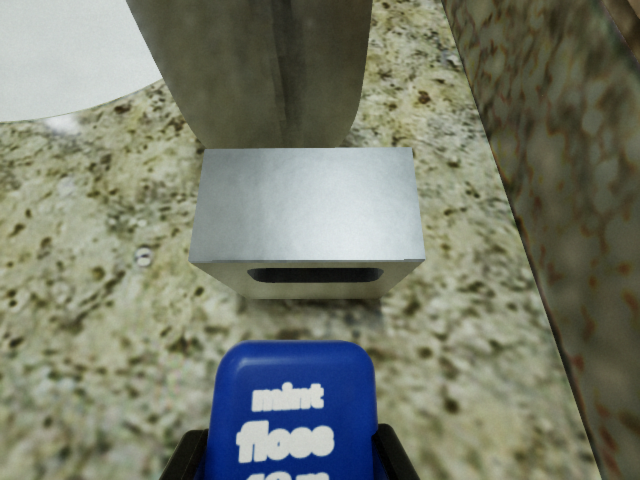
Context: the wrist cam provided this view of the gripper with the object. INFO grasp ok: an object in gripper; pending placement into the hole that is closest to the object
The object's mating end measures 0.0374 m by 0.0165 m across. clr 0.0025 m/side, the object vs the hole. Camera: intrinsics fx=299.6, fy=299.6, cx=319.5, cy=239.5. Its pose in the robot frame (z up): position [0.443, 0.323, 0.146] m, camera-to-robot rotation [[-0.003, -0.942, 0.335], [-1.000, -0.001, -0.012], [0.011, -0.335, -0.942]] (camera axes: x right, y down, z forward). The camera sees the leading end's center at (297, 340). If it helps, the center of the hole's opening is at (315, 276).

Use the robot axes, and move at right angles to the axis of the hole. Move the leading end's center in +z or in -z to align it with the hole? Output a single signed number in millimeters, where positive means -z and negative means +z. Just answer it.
18
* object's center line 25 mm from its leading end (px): (293, 458)
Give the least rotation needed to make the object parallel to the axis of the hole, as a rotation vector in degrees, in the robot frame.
[0, 4, 1]
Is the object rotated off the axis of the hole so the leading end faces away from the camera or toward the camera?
toward
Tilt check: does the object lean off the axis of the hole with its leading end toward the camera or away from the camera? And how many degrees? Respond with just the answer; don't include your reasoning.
toward, 4.5°
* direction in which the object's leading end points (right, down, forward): [0.01, -0.97, 0.26]
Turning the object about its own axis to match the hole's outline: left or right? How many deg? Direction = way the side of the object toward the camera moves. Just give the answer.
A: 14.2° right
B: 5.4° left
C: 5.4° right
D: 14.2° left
D
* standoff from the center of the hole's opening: 20 mm
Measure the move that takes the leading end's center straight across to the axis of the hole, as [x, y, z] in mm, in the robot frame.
[0.0, -4.4, -18.0]
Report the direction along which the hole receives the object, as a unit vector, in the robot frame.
[1.00, 0.00, 0.00]
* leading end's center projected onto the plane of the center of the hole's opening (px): (299, 261)
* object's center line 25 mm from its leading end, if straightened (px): (294, 461)
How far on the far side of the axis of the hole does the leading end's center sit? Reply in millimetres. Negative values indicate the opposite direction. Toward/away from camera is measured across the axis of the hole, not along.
-18
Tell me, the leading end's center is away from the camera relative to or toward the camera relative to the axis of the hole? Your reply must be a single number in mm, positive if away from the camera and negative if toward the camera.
-18
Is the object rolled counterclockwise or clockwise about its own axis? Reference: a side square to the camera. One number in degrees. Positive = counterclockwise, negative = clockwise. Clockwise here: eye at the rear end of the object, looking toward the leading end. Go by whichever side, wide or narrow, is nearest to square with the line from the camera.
-9.6
